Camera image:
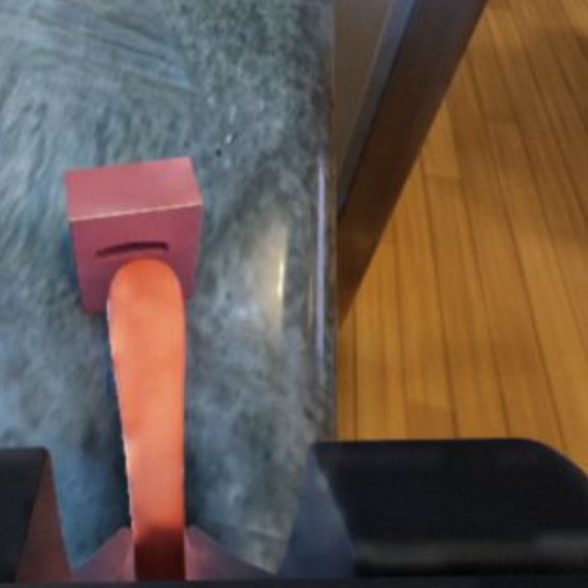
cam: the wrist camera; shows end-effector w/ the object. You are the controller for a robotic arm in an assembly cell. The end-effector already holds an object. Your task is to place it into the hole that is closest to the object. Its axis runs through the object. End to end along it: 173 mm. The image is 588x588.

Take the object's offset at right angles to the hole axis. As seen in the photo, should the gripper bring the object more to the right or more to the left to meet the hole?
It should bring it more to the left.
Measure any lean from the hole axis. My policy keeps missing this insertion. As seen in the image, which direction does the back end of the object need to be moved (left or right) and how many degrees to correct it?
Right, 6 degrees
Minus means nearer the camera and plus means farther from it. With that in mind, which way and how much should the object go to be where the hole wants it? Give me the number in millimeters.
-6.7 mm
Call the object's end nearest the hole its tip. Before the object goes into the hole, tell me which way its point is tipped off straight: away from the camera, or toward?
Toward
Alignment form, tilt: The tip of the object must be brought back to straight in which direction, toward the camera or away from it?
The tip must be brought back 6° away from the camera.
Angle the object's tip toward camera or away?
away
